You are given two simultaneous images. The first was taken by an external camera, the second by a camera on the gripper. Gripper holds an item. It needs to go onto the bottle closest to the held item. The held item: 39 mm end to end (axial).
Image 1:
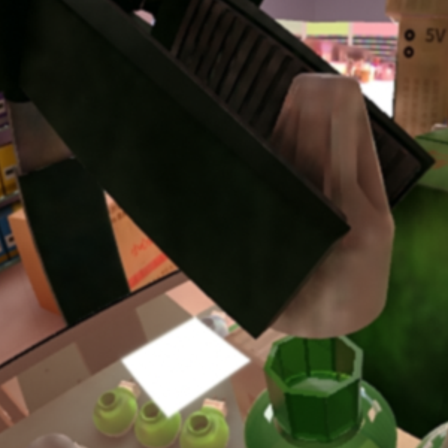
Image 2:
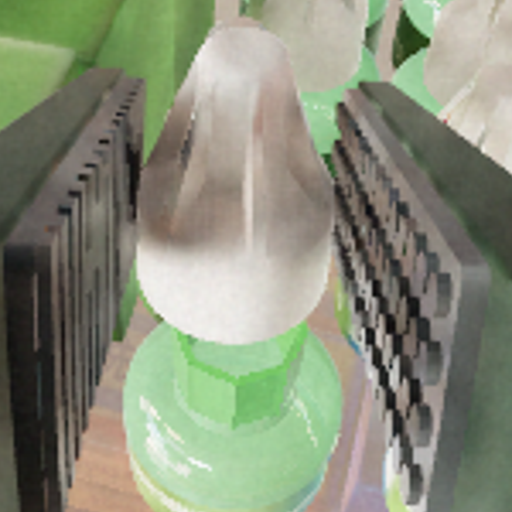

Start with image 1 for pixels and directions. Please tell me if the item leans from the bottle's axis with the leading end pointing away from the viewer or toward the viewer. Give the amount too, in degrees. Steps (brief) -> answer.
If it were straight, the item would be seen about 56° from end-on
It's seen about 54° from end-on
Its top leans 56 - 54 = 2° toward the viewer, so its leading end points away from the viewer
Answer: away, 2°
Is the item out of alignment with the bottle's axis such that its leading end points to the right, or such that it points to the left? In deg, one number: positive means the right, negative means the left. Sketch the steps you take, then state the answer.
Leading end at (315, 291)
30 mm back along its center line: (322, 132)
If it were straight, that would be at (310, 131)
The difference has a component of 11.5 px to the right
At about 6.4 px/mm, that's 11.5 / 6.4 = 1.8 mm
Its top leans asin(1.8 / 30) = 3° that way, so its leading end points to the left
Answer: -3
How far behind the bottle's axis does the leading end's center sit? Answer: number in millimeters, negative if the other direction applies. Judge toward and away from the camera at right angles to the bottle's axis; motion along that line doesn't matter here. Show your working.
Image 1: leading end at (315, 291), bottle at (313, 359)
Image 2: leading end at (232, 265), bottle at (240, 324)
Let g be the gap along the axis, d the offset away from image 1's camera, and s the offset to the right in image 1
s ≈ 1.2 mm
In image 1 it looks 12.9 mm out along the axis: 0.72 g + 0.7 d - 0.01 s = 12.9
In image 2 it looks 8.3 mm out along the axis: 0.51 g - 0.52 d + 0.69 s = 8.3
Solving: g = 16.3 mm, d = 1.6 mm
Answer: 1.6
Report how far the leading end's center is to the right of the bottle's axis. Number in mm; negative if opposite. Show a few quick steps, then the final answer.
Leading end at (315, 291), bottle at (313, 359)
Gap along the axis ≈ 16.5 mm
Pushed straight on, it lands at (318, 354)
Its miss has a component of 5.4 px to the right
Scale that way ≈ 4.67 px/mm
Offset = 5.4 / 4.67 = 1.2 mm
Answer: 1.2
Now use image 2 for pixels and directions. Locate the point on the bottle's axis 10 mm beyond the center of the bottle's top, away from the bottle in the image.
(243, 290)
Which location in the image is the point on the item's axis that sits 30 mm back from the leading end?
(242, 108)
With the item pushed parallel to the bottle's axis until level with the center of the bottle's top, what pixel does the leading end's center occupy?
(228, 323)
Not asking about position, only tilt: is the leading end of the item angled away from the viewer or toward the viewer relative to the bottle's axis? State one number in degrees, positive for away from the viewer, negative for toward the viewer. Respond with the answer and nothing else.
-4
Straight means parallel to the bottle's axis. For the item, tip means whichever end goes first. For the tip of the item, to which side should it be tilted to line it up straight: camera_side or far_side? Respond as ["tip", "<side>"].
["tip", "far_side"]
